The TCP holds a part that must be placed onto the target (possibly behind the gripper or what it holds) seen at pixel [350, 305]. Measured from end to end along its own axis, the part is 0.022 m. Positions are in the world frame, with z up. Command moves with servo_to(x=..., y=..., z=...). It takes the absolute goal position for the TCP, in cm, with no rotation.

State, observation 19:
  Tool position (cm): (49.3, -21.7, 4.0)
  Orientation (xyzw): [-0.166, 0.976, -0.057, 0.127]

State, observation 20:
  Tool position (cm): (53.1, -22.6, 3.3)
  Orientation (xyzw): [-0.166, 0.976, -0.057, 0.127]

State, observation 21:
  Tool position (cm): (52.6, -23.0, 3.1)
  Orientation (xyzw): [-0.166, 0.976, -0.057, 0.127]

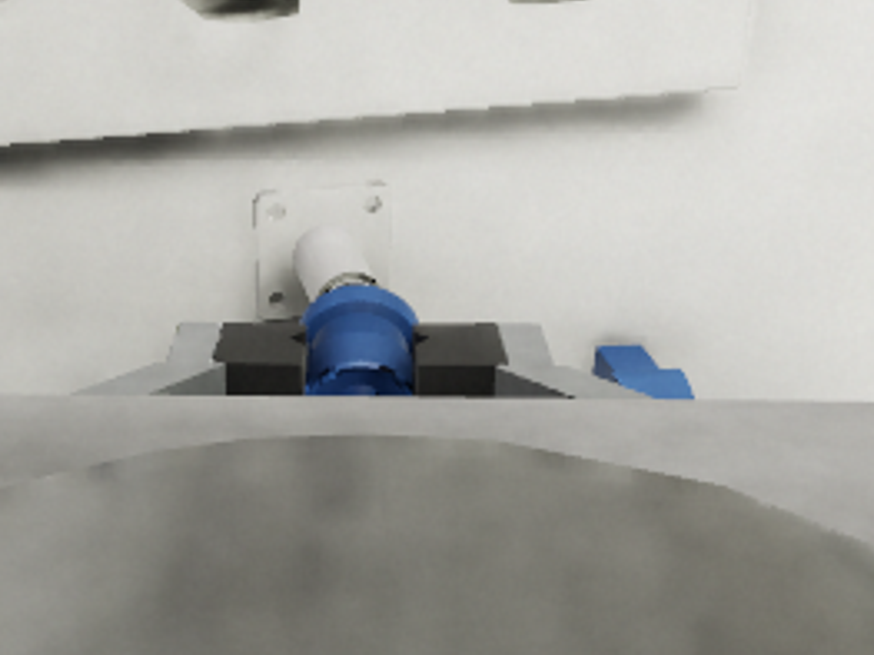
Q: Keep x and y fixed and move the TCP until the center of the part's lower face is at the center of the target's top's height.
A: servo_to(x=52.6, y=-23.0, z=2.9)
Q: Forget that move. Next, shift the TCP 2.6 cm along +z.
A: servo_to(x=52.6, y=-23.0, z=5.7)
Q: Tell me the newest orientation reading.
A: [-0.166, 0.976, -0.057, 0.127]
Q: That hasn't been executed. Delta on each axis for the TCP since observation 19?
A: (3.3, -1.3, -0.9)
